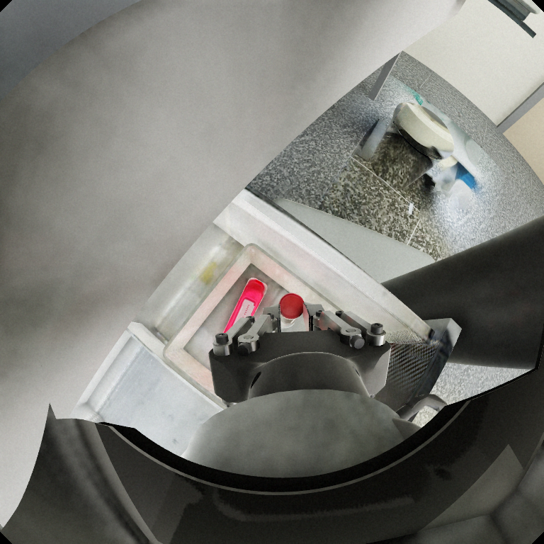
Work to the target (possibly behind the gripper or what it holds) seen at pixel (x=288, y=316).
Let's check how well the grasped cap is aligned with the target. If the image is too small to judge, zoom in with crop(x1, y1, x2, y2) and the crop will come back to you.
crop(250, 260, 350, 360)
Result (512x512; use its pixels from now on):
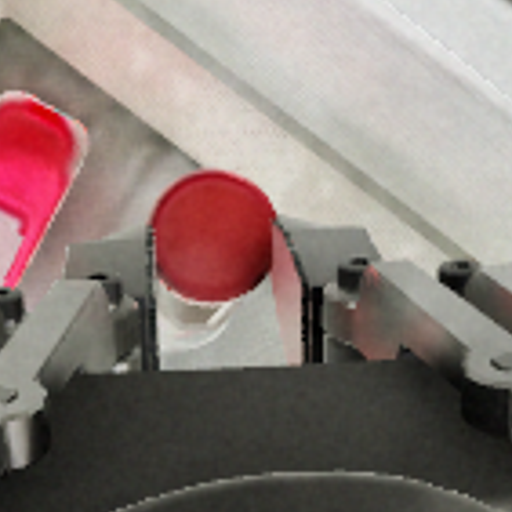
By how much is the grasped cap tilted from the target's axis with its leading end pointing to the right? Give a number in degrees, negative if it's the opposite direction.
8
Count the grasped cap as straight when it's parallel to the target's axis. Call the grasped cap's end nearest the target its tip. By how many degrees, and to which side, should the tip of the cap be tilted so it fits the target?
8° to the left
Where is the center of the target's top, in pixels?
(197, 287)
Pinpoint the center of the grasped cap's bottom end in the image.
(210, 242)
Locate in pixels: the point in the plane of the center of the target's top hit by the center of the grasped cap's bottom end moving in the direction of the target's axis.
(198, 247)
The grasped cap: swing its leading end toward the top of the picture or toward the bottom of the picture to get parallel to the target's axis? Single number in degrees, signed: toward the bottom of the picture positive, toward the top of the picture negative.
-1
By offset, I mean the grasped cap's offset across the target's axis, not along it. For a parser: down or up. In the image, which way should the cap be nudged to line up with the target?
down
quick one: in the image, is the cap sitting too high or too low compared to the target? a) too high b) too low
a
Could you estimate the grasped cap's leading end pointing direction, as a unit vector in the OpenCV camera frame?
[0.04, 0.22, 0.97]
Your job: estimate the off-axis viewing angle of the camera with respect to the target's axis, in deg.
9°
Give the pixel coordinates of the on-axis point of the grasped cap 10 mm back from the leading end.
(212, 236)
